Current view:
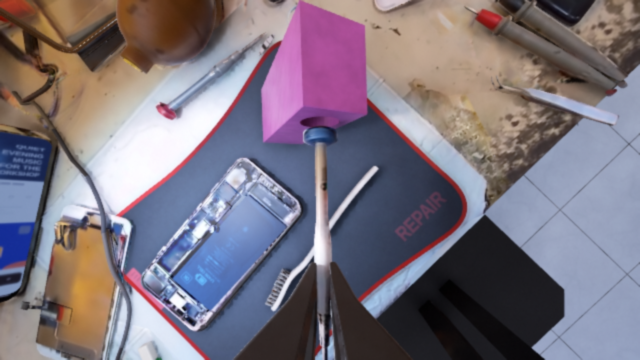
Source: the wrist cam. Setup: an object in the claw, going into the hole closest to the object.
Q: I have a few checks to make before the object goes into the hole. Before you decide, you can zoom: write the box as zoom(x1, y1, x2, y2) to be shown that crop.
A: zoom(220, 80, 410, 270)
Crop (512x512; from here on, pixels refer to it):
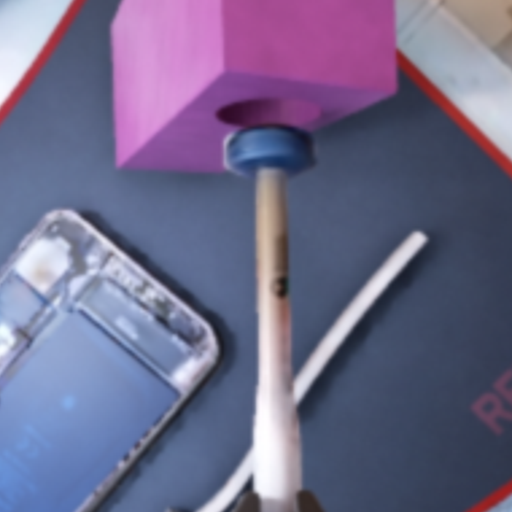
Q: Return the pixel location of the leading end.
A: x=270, y=133
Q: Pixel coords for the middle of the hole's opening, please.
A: x=268, y=114
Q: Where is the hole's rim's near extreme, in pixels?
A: x=268, y=98
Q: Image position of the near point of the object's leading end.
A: x=270, y=116
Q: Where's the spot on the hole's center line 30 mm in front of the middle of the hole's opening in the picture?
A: x=273, y=258
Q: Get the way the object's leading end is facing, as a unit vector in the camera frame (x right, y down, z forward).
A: [-0.01, -0.99, 0.11]
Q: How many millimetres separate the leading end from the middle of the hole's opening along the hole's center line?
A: 5 mm
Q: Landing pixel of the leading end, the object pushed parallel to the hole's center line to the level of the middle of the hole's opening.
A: x=269, y=110
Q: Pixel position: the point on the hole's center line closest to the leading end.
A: x=269, y=137
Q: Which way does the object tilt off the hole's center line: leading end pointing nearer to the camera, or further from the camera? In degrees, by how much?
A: 7 degrees further
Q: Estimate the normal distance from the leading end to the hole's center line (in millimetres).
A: 3
